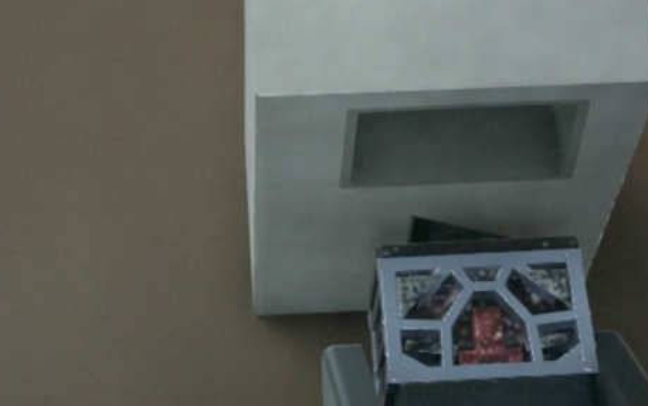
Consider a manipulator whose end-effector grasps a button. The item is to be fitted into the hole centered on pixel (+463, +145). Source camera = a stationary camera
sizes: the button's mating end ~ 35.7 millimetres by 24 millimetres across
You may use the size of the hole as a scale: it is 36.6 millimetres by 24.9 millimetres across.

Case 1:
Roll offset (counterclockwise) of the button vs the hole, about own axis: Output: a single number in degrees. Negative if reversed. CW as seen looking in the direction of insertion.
-0.4

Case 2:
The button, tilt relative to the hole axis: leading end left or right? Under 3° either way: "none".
none

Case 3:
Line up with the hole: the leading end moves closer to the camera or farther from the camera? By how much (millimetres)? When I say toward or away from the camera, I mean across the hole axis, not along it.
Closer, 23.1 mm

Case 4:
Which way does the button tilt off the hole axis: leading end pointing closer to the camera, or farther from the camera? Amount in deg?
Farther, 0.7°
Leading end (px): (471, 266)
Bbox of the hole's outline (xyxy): [350, 102, 585, 184]
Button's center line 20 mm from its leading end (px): (485, 374)
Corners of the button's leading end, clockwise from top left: (374, 242), (581, 232), (561, 288), (366, 298)
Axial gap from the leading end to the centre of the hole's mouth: 11.4 mm
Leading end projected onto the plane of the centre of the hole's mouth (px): (464, 207)
